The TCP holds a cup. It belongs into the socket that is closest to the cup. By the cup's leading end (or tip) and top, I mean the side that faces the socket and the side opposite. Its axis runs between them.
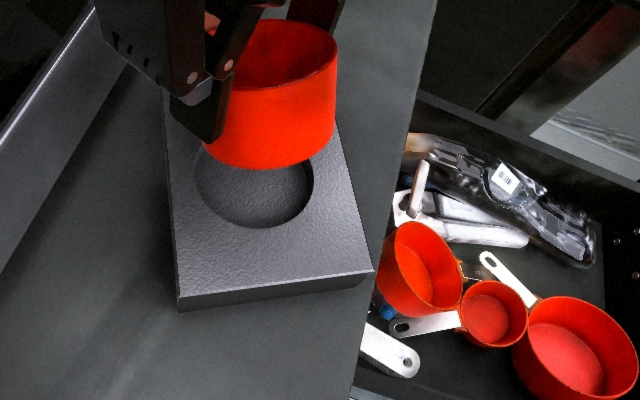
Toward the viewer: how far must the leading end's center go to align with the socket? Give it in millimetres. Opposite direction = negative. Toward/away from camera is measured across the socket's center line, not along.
0.6

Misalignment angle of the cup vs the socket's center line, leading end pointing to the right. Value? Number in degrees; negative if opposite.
21

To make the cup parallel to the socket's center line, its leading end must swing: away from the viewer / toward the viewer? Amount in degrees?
away, 19 degrees

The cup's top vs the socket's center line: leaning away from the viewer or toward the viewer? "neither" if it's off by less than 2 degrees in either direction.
away

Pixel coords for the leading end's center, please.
(268, 131)

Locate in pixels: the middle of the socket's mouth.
(255, 172)

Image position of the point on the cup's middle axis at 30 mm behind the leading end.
(260, 71)

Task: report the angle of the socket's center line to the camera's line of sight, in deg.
30 degrees

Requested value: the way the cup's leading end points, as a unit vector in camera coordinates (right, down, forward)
[0.04, 0.74, 0.67]

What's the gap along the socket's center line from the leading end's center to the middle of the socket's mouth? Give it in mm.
39.0 mm

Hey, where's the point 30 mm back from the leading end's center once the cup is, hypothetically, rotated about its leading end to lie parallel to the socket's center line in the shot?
(281, 90)

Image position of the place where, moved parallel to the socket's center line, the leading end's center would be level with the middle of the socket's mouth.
(256, 171)
